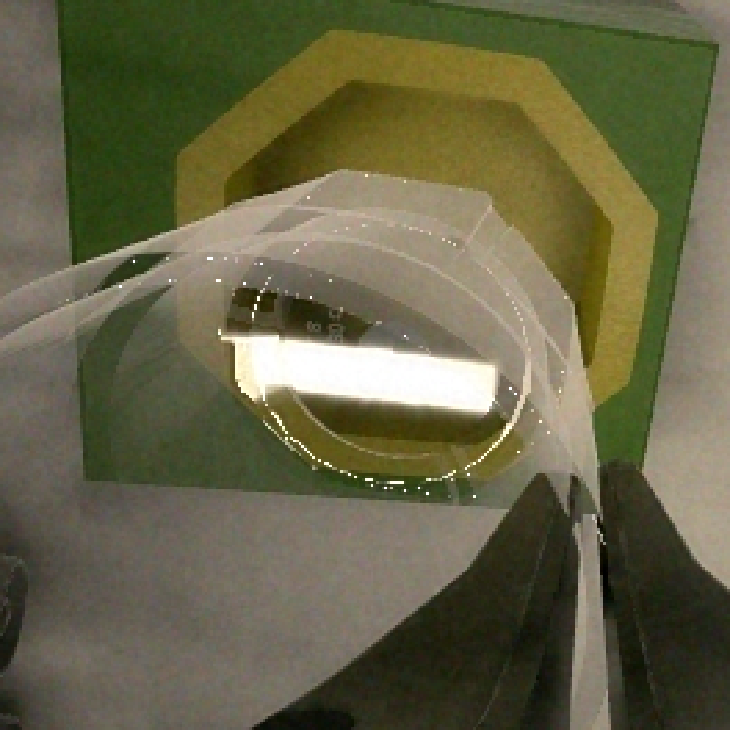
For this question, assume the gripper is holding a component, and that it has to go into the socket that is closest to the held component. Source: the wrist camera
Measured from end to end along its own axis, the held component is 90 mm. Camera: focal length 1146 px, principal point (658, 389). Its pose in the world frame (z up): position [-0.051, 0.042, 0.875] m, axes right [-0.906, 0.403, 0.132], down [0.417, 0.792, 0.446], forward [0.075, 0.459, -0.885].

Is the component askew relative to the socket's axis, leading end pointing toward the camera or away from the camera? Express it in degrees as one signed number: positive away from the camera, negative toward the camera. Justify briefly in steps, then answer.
Leading end at (400, 343)
50 mm back along its center line: (332, 461)
If it were straight, that would be at (378, 483)
The difference has a component of 15.0 px toward the camera
At about 5.95 px/mm, that's 15.0 / 5.95 = 2.5 mm
Its back end leans asin(2.5 / 50) = 3° that way, so its leading end points away from the camera
So: 3
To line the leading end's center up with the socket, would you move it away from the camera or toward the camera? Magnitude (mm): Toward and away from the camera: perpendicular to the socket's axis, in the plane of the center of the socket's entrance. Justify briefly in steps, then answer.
Leading end at (400, 343), socket at (419, 277)
Gap along the axis ≈ 5.8 mm
Pushed straight in, it lands at (402, 330)
Its miss has a component of 55.4 px away from the camera
Scale that way ≈ 4.94 px/mm
Offset = 55.4 / 4.94 = 11.2 mm
So: Toward, 11.2 mm
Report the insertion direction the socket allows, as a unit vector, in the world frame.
[0.00, 0.00, -1.00]
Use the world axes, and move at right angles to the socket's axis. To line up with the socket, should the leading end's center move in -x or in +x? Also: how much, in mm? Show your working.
Move right ≈ 1.5 mm, along [-0.79, 0.61, 0.00]
Move away from the camera ≈ -11.2 mm, along [0.61, 0.79, 0.00]
x: 1.5 × -0.79 + -11.2 × 0.61 = -8.0 mm
So: -x, 8.0 mm
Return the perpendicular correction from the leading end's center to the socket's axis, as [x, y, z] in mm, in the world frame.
[-8.0, -8.0, 0.0]
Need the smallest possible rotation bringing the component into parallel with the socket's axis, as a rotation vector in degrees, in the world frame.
[-7, -4, 0]
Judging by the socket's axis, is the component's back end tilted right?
No
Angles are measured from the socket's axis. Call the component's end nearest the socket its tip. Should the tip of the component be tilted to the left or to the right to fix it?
The tip should be tilted to the left.
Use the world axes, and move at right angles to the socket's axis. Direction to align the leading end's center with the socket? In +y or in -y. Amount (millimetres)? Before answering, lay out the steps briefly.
Move right ≈ 1.5 mm, along [-0.79, 0.61, 0.00]
Move away from the camera ≈ -11.2 mm, along [0.61, 0.79, 0.00]
y: 1.5 × 0.61 + -11.2 × 0.79 = -7.9 mm
So: -y, 7.9 mm
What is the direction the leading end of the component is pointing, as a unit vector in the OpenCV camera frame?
[-0.01, -0.38, 0.93]
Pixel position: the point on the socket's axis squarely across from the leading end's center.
(417, 288)
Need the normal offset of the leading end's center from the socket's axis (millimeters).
11.3 mm
